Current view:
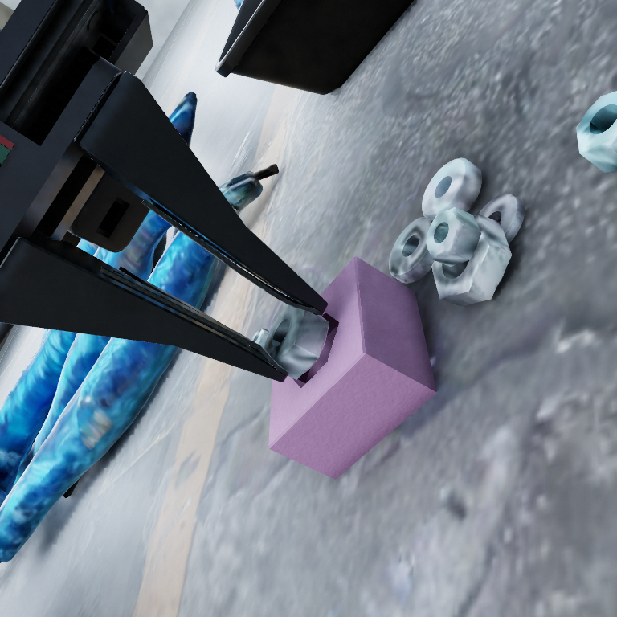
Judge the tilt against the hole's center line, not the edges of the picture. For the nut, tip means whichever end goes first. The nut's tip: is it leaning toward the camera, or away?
away
